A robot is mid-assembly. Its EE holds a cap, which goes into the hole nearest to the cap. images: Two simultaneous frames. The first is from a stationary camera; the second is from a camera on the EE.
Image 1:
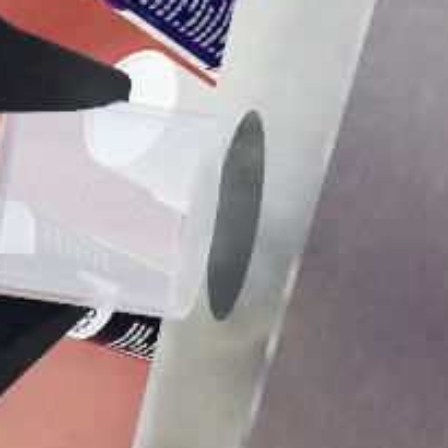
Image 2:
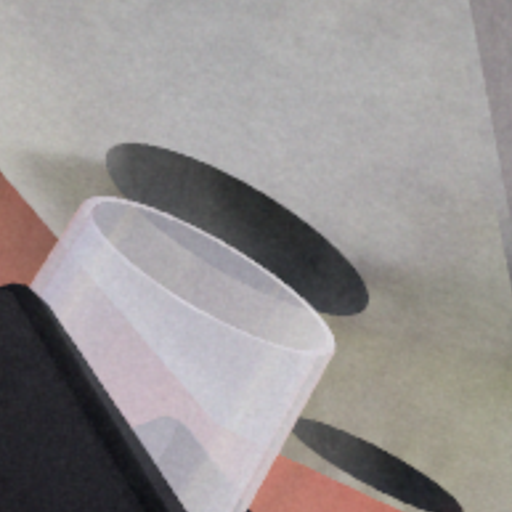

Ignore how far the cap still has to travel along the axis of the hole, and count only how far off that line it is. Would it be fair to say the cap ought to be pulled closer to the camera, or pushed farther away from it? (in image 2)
pulled
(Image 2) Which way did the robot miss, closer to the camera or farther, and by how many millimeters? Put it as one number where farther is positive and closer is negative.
+1.6 mm
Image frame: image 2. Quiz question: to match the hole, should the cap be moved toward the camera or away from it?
Toward it
